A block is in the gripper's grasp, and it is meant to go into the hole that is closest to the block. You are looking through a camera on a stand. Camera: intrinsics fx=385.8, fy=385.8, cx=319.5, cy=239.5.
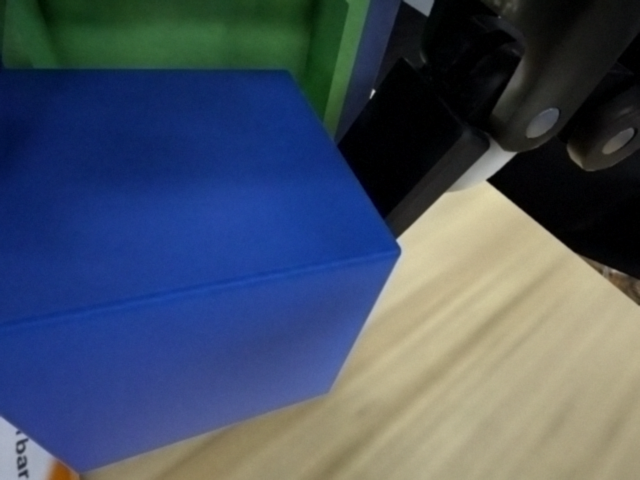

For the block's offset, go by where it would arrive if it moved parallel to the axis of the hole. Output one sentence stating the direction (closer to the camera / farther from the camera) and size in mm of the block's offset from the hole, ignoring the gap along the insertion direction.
The block is 9.7 mm farther from the camera.
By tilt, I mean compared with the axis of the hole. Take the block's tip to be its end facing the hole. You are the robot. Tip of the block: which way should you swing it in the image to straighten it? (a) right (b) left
a
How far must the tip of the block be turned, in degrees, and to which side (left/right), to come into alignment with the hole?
3 degrees, right
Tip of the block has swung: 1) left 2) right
1
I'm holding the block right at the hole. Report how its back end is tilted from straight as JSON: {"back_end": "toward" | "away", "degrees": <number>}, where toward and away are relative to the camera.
{"back_end": "toward", "degrees": 4}
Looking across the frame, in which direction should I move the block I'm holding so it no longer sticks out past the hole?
To the right.
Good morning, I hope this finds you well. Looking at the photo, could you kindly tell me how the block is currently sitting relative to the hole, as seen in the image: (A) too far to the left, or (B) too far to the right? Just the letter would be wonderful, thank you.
A
